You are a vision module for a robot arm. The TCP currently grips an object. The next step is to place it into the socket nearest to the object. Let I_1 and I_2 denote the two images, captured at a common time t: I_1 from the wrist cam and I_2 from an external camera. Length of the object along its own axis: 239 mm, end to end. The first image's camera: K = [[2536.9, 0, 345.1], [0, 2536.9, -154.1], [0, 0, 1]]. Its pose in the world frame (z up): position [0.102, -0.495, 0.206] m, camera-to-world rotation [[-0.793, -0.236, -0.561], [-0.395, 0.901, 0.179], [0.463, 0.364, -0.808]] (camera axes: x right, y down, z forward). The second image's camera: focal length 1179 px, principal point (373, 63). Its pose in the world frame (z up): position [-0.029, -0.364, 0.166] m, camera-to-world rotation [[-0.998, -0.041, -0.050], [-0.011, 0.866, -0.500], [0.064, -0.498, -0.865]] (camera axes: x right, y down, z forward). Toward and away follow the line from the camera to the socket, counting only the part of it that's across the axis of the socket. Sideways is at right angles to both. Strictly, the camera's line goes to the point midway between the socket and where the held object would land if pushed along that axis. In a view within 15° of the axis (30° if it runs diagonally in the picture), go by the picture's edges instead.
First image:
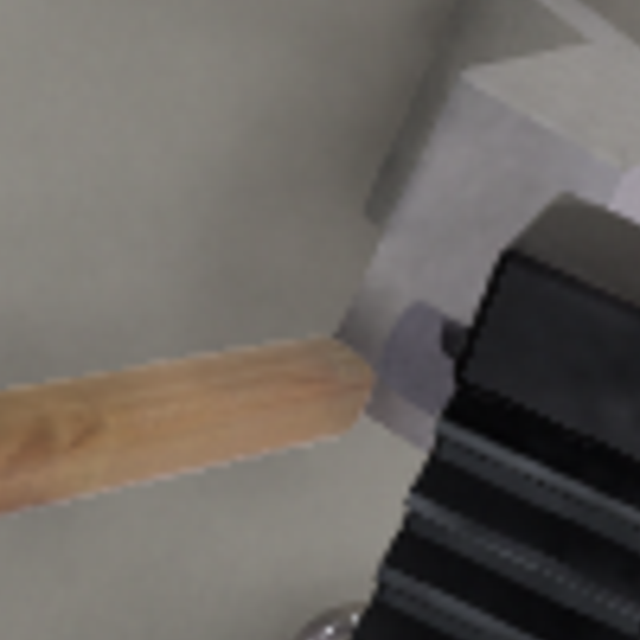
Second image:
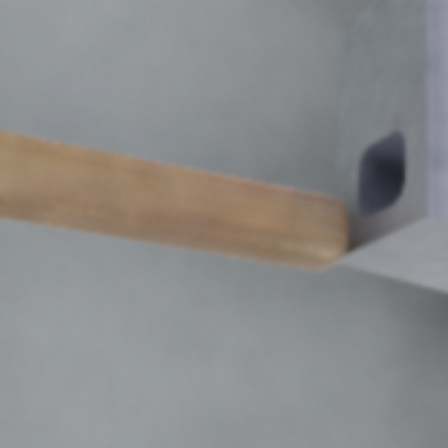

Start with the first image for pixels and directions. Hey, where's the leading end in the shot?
(342, 382)

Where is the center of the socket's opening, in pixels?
(430, 360)

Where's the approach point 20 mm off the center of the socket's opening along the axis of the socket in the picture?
(334, 407)

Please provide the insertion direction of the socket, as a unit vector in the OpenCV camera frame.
[0.41, 0.00, 0.91]

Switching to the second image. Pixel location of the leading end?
(339, 236)

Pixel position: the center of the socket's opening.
(381, 174)

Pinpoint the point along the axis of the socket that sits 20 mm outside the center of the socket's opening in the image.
(222, 123)

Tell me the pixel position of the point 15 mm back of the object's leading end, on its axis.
(211, 213)

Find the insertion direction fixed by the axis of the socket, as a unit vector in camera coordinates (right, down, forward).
[0.80, 0.31, 0.51]

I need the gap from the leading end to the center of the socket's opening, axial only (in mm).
1.1

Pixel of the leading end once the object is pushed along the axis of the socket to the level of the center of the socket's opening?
(347, 238)

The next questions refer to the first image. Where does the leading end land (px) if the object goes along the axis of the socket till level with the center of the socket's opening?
(347, 380)

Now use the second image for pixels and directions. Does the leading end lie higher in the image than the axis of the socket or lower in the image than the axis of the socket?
Lower

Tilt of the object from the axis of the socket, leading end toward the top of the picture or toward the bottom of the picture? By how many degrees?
5° up

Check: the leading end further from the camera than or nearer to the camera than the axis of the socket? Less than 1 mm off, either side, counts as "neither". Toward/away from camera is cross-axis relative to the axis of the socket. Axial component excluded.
Further

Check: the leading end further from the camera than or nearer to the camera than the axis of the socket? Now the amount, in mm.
2.8 mm further

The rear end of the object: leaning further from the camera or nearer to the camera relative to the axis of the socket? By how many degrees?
8° further

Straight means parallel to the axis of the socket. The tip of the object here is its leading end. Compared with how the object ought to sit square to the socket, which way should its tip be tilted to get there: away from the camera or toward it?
Away from the camera
